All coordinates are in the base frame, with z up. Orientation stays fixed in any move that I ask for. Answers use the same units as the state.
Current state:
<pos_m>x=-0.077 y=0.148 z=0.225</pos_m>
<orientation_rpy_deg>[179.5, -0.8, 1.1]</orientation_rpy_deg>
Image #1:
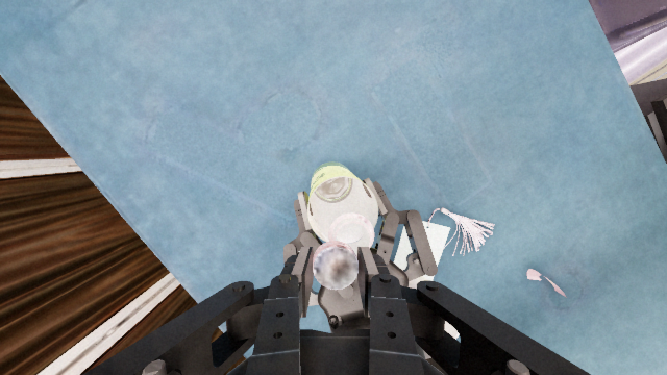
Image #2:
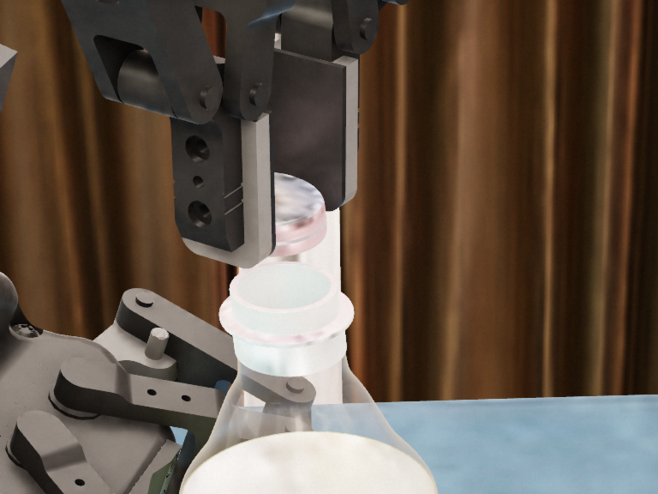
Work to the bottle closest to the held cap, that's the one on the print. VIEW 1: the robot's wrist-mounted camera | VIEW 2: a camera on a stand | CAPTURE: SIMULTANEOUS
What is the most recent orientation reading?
[179.5, -0.8, 1.1]
